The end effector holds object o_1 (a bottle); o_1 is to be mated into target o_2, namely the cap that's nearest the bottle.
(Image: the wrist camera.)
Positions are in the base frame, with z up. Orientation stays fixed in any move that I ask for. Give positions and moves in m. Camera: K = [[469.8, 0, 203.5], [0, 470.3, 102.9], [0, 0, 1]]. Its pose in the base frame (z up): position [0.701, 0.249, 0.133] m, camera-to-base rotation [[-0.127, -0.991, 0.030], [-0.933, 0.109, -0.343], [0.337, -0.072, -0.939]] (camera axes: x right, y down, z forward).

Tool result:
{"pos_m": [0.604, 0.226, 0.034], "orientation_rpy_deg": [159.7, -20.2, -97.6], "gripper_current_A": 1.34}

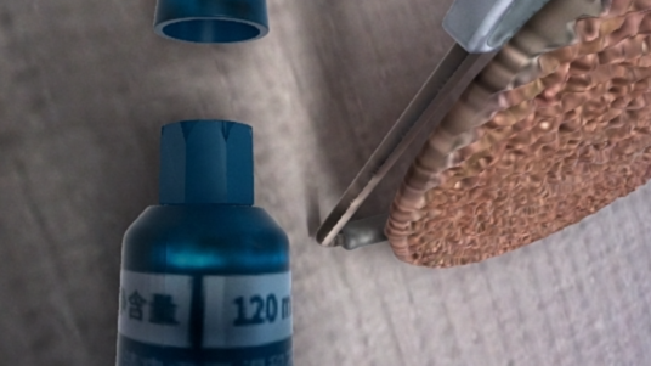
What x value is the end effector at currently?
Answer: 0.604
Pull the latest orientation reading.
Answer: [159.7, -20.2, -97.6]
